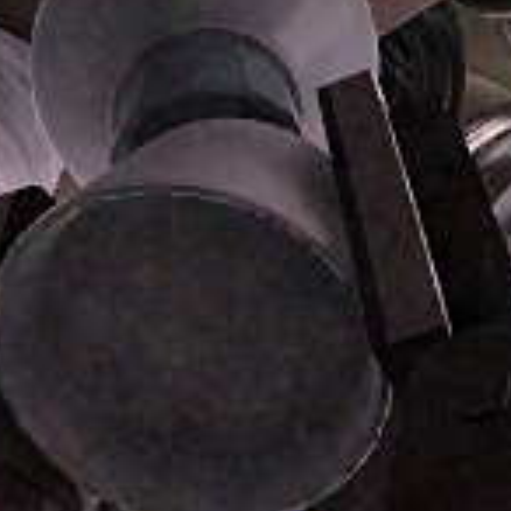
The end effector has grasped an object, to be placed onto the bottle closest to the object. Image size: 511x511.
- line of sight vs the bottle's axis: 24 degrees
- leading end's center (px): (234, 250)
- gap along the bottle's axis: 23.4 mm
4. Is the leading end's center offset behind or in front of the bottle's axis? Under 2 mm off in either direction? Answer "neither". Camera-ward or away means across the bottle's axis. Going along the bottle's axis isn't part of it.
neither
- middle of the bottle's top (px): (211, 180)
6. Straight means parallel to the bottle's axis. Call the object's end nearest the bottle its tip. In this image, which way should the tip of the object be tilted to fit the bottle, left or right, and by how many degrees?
Left, 12 degrees
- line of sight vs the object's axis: 26 degrees
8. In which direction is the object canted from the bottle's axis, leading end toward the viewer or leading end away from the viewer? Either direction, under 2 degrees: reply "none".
away
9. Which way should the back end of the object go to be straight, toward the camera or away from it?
Away from the camera, by 6°.
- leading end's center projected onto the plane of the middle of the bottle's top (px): (227, 181)
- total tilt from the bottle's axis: 14 degrees
